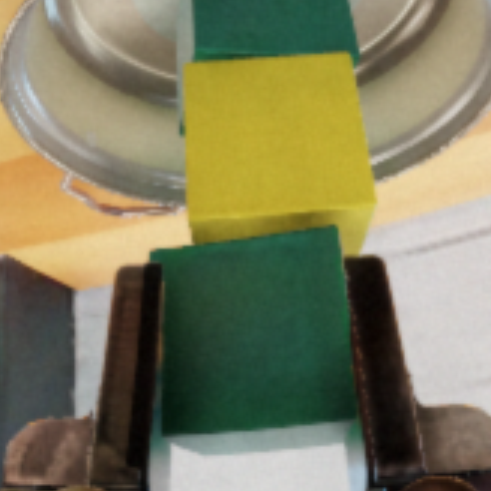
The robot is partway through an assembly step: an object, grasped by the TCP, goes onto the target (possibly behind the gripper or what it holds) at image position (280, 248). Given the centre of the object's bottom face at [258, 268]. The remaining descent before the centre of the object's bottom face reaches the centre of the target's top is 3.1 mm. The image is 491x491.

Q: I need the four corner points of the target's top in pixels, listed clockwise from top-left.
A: [185, 219], [379, 205], [356, 270], [198, 282]
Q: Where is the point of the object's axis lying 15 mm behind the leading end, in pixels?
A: [264, 355]
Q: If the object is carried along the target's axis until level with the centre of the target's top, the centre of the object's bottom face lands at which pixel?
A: [257, 251]
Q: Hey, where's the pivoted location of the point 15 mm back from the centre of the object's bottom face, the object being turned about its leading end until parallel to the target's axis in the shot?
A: [265, 355]
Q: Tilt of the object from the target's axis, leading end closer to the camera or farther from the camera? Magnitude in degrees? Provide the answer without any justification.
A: 1 degree farther
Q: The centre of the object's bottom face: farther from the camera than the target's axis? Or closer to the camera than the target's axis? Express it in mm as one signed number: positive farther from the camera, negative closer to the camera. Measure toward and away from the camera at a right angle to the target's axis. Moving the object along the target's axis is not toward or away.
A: 0.3
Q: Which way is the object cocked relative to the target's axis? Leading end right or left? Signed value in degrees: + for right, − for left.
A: 0
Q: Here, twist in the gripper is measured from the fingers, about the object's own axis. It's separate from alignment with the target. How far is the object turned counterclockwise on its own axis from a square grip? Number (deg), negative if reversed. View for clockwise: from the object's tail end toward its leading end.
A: 11
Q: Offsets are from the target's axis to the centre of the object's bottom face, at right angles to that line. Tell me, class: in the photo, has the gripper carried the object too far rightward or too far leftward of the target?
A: It has carried it too far leftward.
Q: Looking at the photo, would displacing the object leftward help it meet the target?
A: No
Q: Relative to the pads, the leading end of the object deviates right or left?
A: Left
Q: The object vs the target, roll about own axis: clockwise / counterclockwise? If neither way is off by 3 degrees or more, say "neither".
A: Counterclockwise
